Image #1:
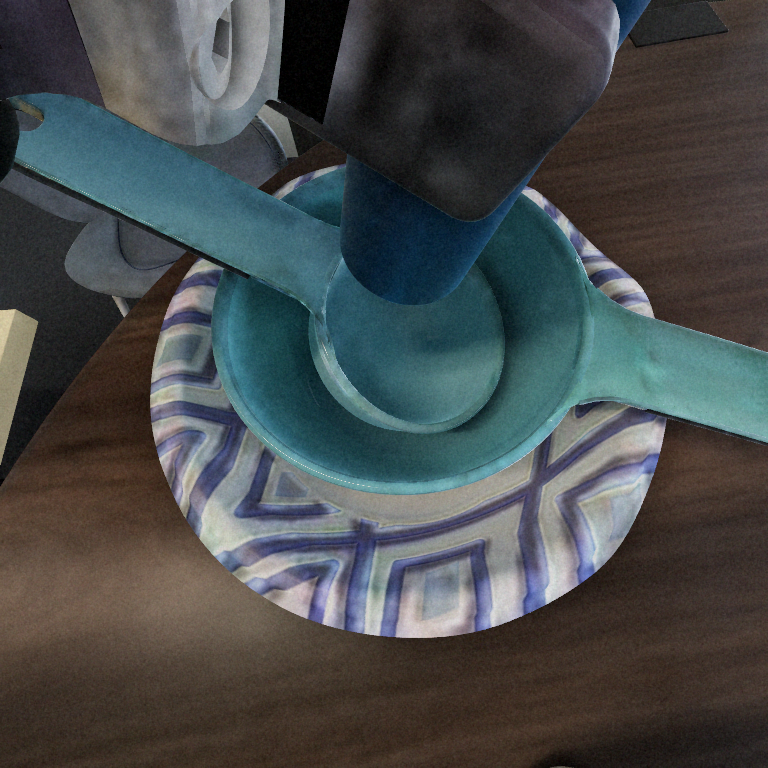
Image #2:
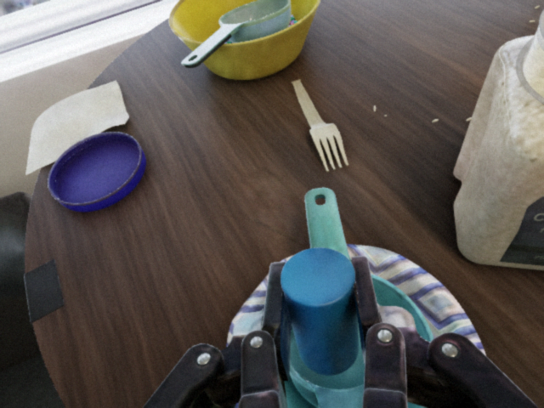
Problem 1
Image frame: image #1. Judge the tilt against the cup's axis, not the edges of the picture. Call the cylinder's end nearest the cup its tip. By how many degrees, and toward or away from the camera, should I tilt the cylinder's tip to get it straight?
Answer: 2.5 degrees, toward the camera.

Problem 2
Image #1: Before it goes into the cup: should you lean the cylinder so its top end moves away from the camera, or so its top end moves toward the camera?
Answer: away

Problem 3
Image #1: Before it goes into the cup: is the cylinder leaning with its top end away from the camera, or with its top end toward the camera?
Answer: toward

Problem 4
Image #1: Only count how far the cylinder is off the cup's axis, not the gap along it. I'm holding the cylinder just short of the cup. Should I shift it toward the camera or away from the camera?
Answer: I should shift it toward the camera.

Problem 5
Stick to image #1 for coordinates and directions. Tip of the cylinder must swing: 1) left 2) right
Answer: 2

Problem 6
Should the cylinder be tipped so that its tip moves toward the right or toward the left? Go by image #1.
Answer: Its tip should move toward the right.

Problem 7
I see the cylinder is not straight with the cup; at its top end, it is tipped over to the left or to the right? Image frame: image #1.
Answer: It is tipped to the right.

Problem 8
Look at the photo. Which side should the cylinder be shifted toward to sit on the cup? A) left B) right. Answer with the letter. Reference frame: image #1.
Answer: A

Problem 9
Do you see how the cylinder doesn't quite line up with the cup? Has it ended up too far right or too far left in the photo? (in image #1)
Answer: It's ended up too far right.
